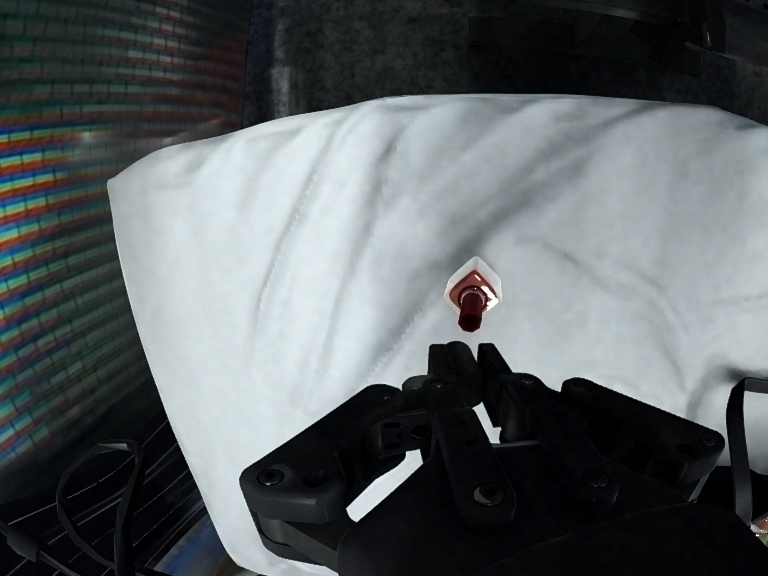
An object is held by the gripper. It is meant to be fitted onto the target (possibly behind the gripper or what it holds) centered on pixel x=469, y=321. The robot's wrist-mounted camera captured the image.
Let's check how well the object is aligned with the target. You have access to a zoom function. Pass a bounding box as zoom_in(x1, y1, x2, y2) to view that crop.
zoom_in(380, 290, 520, 430)
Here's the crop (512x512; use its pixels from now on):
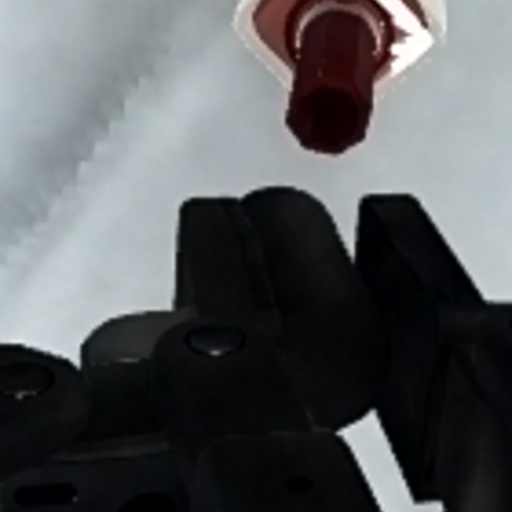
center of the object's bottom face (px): (273, 243)
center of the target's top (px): (328, 116)
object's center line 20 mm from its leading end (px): (300, 312)
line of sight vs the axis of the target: 24.6 degrees
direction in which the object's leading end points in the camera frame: [0.01, -0.25, 0.97]
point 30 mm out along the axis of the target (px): (314, 216)
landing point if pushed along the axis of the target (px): (288, 168)
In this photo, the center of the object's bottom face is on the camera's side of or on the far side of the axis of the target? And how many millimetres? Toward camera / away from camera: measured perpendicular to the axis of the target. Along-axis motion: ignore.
9.3 mm to the far side
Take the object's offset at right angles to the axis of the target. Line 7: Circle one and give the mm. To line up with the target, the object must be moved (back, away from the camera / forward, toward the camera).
Forward, toward the camera, 9.3 mm
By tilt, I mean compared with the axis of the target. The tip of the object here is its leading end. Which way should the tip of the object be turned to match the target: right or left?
Right
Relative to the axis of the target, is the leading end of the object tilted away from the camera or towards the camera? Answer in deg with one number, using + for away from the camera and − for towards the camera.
6.9
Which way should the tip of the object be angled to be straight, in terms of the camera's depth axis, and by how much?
Toward the camera, 6.9°
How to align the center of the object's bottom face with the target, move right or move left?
right
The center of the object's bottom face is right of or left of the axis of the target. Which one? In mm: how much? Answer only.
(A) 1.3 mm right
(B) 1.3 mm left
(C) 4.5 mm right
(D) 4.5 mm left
D
